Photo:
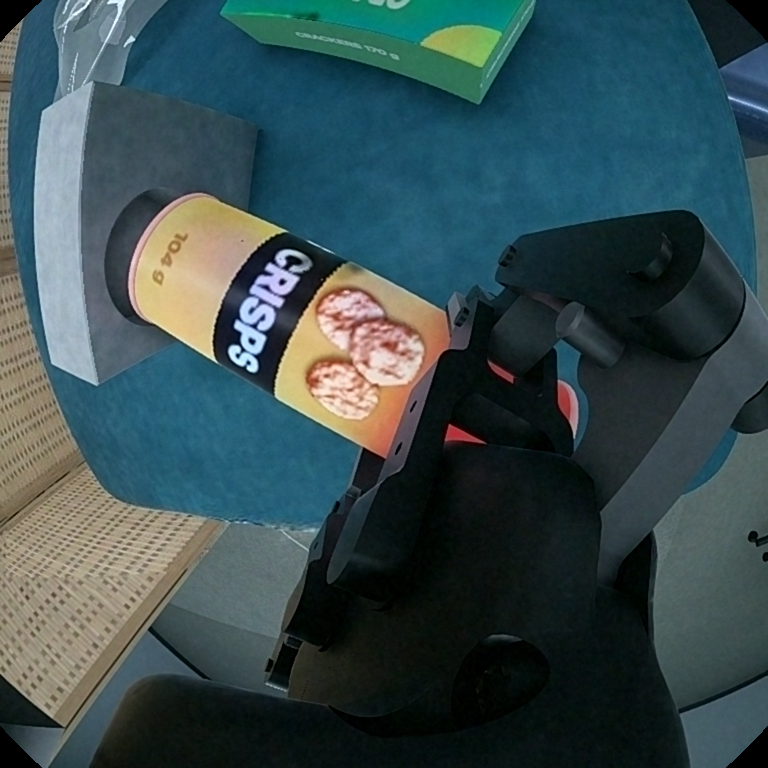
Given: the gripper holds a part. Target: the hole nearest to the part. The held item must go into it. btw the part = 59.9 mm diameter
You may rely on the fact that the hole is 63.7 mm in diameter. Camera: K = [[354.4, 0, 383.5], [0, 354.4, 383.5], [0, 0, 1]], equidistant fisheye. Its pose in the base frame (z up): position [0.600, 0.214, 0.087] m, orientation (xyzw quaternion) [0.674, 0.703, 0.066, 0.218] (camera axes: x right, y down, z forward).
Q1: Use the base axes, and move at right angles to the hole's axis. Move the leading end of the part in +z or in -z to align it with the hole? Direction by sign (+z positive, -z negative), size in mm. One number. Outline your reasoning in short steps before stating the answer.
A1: Move down in the image ≈ 0.0 mm, along [0.97, -0.16, 0.17]
Move away from the camera ≈ -0.3 mm, along [0.17, -0.03, -0.98]
z: 0.0 × 0.17 + -0.3 × -0.98 = 0.3 mm
Answer: 0.3
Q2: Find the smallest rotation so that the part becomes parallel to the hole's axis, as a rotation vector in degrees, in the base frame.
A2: [2, 0, 17]
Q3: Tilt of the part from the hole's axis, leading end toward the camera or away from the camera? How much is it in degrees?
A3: 5° toward
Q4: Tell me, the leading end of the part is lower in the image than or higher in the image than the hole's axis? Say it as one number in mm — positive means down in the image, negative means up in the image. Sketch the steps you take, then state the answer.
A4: Leading end at [180, 258], hole at [159, 257]
Gap along the axis ≈ 13.4 mm
Pushed straight in, it lands at [160, 257]
Its miss has a component of 0.0 px down in the image
Scale that way ≈ 2.2 px/mm
Offset = 0.0 / 2.2 = 0.0 mm
Answer: 0.0
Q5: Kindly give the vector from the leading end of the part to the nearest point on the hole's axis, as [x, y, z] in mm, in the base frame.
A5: [-0.1, 0.0, 0.3]
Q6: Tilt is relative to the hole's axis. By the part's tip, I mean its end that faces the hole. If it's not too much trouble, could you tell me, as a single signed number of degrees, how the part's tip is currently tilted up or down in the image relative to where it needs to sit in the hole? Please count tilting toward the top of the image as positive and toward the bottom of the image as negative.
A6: +17°
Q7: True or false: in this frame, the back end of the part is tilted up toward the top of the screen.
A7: False
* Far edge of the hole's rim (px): [202, 260]
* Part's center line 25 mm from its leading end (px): [221, 280]
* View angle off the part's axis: 53°
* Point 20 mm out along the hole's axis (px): [190, 259]
